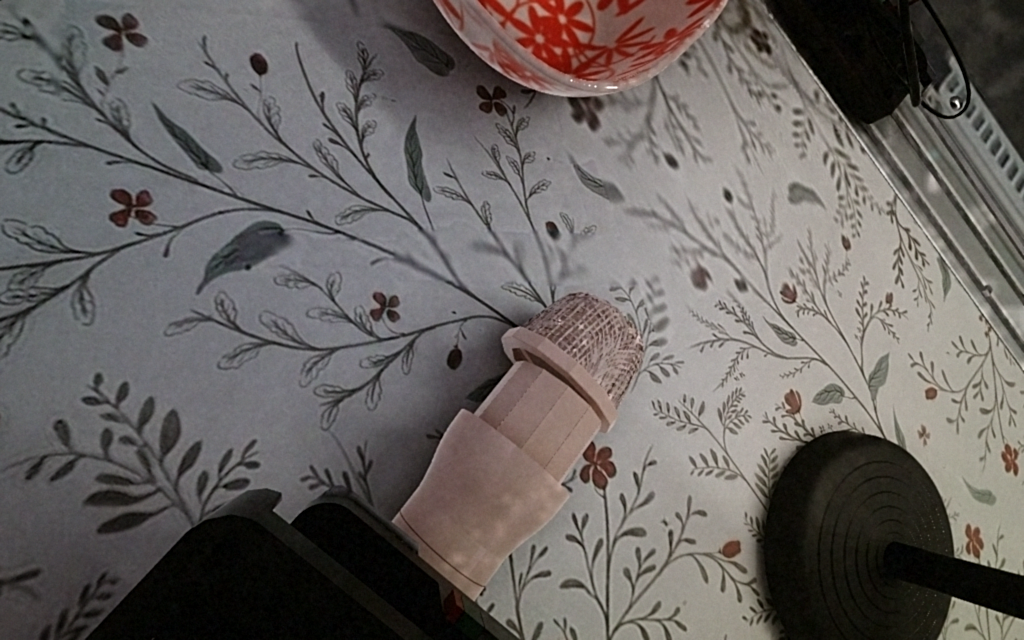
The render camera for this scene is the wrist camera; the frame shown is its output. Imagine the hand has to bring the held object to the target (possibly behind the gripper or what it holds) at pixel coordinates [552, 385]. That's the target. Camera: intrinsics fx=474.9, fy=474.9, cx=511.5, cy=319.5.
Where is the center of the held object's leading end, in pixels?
[557, 394]

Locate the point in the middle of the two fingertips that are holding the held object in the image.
[391, 599]

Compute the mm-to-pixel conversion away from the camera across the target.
0.6

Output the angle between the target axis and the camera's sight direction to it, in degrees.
76.4°

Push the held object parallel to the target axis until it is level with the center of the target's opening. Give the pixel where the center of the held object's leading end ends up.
[562, 389]

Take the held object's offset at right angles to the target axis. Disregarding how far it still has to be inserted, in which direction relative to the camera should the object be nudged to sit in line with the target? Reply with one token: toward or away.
away

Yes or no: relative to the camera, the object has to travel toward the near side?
No

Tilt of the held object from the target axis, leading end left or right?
Left

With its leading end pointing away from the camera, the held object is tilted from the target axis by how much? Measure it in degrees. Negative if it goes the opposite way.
0.4

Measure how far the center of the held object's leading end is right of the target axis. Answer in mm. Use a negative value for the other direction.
3

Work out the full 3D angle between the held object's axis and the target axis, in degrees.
3.6°
